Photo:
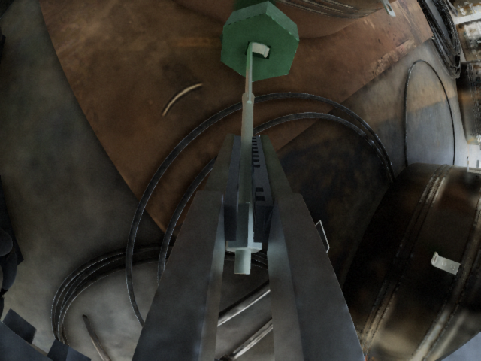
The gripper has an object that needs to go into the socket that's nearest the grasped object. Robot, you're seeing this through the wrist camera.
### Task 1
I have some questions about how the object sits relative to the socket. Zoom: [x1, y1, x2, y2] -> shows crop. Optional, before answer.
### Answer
[190, 0, 290, 100]
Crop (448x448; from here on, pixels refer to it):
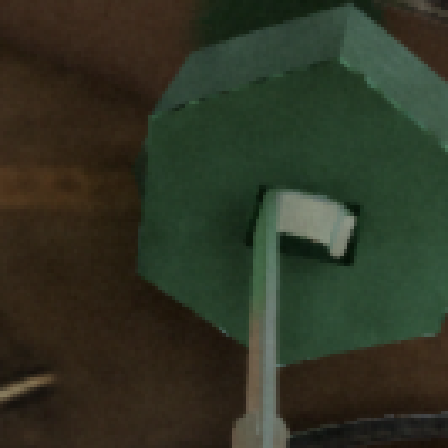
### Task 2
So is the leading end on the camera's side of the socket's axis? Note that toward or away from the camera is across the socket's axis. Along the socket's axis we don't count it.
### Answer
Yes
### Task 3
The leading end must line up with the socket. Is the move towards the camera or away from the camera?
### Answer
Away
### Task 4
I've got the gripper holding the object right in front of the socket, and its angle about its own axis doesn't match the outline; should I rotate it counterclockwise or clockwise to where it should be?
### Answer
Rotate it 5° counterclockwise.
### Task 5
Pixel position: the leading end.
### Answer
(303, 212)
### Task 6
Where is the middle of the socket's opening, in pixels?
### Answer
(303, 226)
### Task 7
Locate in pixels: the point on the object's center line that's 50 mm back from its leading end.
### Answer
(310, 379)
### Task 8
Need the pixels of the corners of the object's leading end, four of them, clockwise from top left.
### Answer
(273, 183), (345, 199), (331, 240), (262, 224)
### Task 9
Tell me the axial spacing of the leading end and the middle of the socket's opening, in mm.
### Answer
1 mm
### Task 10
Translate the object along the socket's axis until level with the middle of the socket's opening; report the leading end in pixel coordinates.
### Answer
(304, 208)
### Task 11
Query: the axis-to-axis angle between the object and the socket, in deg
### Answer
6°
